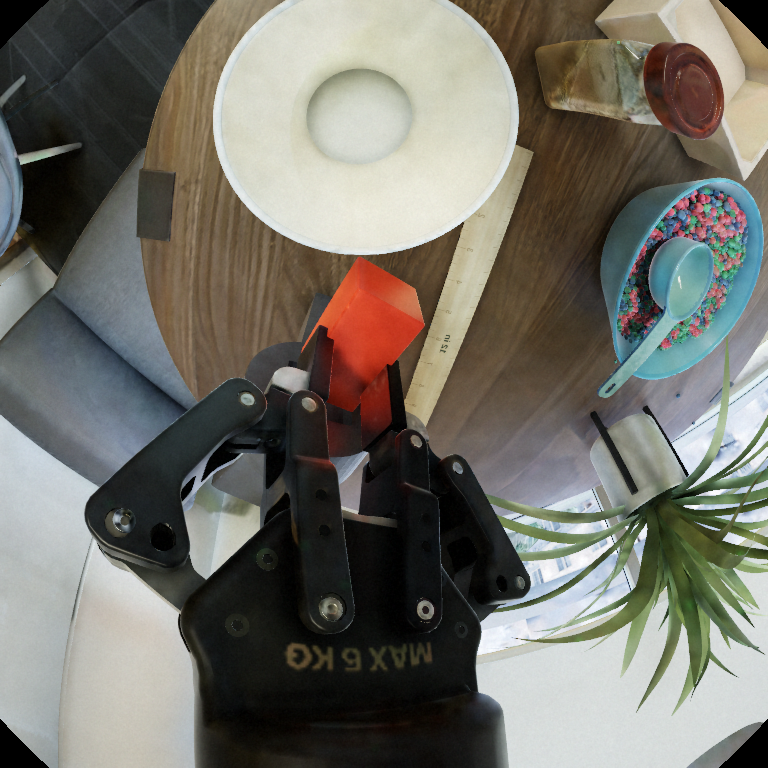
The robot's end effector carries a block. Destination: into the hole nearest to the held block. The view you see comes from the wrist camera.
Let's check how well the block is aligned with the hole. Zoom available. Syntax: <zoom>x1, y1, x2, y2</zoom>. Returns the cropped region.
<zoom>180, 210, 430, 460</zoom>
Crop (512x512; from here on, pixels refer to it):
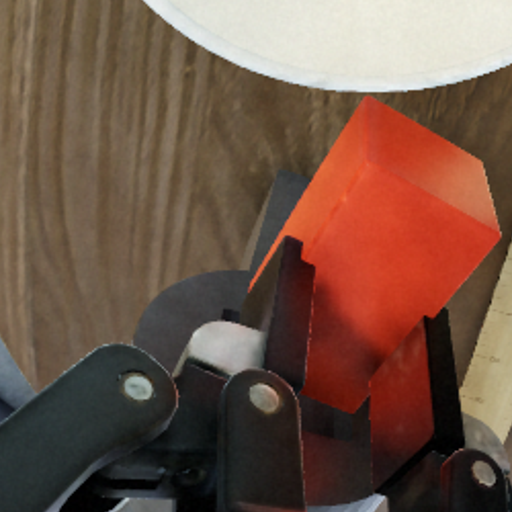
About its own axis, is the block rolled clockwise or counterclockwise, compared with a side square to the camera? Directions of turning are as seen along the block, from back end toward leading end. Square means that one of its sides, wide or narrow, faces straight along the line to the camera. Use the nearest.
Counterclockwise
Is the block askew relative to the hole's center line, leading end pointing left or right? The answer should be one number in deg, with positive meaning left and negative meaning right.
8
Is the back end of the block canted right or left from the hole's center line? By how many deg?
Right, 8°
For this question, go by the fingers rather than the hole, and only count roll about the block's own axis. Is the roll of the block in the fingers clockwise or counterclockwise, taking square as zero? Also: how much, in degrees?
Clockwise, 1°
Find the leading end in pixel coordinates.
(298, 348)
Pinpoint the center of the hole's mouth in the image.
(284, 372)
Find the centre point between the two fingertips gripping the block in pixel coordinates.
(345, 300)
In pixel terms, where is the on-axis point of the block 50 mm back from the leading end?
(420, 190)
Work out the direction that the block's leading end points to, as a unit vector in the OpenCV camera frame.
[-0.56, 0.61, 0.56]
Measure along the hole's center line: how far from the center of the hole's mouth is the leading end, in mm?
8.7 mm
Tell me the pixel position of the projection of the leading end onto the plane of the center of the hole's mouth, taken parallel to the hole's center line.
(286, 372)
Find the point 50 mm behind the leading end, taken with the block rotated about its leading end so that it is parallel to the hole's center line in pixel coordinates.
(391, 173)
